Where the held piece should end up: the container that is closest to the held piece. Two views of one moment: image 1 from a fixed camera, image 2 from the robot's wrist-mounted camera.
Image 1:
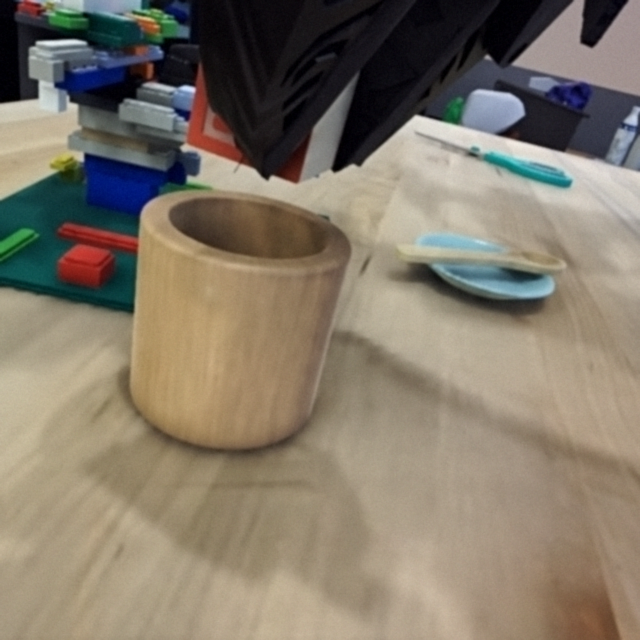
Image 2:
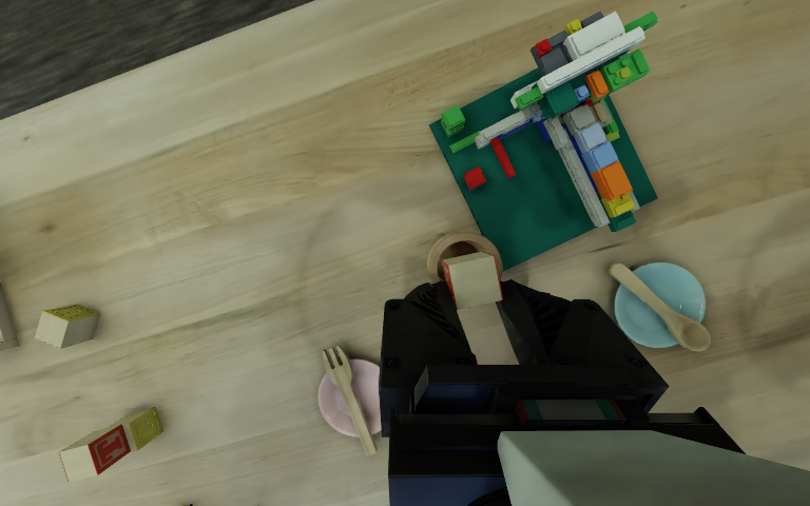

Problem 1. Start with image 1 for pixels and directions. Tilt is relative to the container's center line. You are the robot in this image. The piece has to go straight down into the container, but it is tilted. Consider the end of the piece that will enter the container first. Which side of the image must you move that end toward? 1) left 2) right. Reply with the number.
2

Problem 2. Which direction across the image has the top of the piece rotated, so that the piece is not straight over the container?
Right

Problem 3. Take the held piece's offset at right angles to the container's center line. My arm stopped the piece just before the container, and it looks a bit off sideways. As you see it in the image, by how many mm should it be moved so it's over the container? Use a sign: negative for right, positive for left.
+0.8 mm

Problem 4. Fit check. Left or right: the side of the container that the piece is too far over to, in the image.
Right

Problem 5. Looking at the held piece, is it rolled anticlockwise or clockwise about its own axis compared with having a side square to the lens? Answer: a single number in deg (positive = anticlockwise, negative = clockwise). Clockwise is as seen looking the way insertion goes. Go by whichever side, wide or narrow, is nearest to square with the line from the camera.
-19

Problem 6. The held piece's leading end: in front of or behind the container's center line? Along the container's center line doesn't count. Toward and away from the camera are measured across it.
In front

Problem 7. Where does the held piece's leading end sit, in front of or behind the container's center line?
In front

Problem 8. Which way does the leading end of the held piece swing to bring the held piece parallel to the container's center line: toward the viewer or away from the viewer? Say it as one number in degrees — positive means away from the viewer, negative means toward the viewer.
2

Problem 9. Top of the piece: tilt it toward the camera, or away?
Toward
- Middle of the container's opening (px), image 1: [250, 224]
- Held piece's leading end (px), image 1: [264, 157]
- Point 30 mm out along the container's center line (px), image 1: [268, 112]
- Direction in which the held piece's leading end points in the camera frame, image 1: [-0.28, 0.86, 0.43]
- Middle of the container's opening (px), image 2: [465, 268]
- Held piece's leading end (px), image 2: [465, 275]
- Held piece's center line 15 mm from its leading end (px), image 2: [470, 278]
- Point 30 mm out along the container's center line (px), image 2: [472, 273]
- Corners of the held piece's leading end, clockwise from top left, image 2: [441, 260], [482, 251], [489, 290], [449, 298]
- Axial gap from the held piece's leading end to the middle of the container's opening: 19.6 mm
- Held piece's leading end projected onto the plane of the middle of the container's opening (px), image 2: [461, 272]
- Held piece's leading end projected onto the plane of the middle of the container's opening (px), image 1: [252, 229]

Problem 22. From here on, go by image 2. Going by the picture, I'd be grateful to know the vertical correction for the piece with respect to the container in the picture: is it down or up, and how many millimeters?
Up, 2.7 mm
